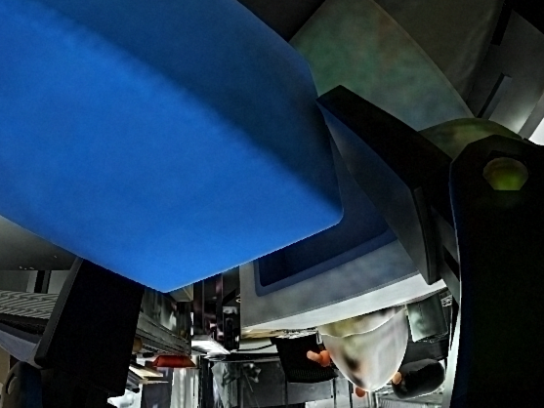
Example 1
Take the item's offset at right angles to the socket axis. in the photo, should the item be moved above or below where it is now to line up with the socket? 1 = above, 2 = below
1
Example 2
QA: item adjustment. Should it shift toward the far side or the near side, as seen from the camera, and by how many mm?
Far side, 19 mm
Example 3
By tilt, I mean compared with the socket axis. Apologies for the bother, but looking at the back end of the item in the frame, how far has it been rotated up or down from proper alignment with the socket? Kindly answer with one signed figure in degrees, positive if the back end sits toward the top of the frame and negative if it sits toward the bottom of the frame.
+13°
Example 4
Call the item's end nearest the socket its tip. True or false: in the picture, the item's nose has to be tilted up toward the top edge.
True
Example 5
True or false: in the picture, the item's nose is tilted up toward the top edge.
False
